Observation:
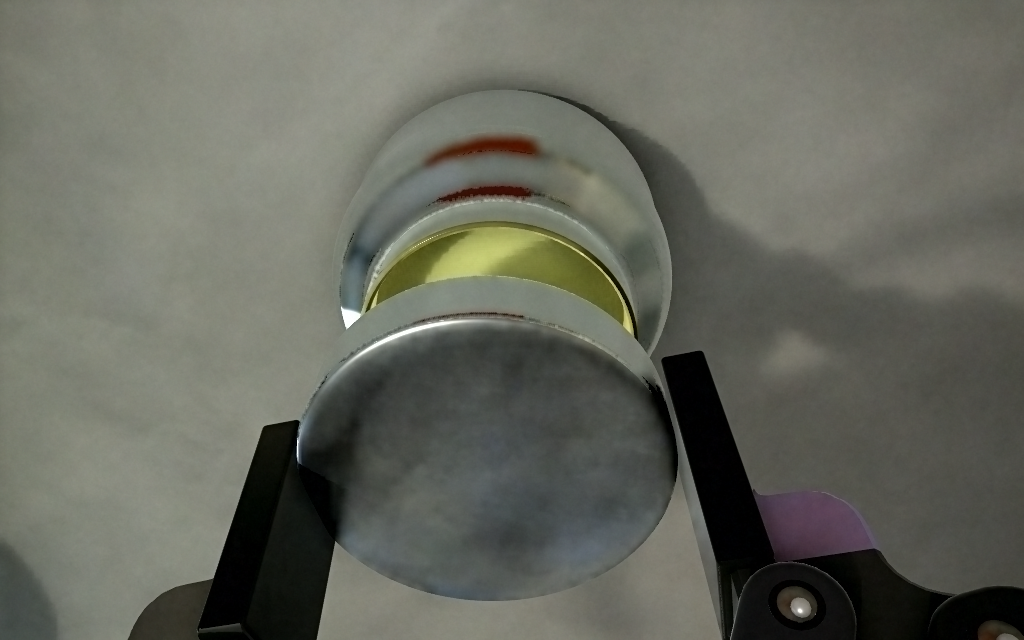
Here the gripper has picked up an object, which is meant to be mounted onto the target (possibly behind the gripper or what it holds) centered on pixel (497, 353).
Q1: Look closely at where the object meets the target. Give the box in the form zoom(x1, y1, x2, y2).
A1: zoom(250, 70, 820, 640)
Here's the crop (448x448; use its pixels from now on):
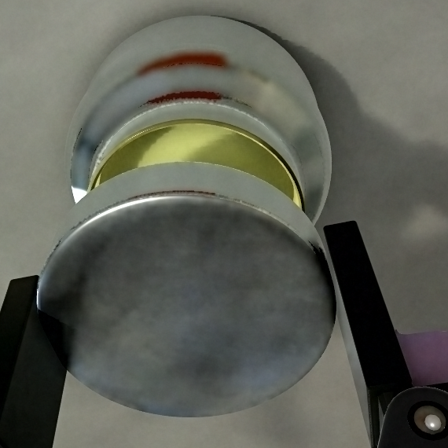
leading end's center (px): [188, 283]
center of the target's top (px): [194, 223]
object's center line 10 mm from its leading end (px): [186, 313]
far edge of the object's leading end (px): [181, 377]
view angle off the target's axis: 33°
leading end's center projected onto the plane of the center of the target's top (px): [191, 233]
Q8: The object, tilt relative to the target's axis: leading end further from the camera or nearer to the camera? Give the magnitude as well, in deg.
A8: nearer, 1°
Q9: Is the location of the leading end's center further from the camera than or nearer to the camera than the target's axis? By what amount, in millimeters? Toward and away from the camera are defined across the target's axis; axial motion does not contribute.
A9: further, 3 mm
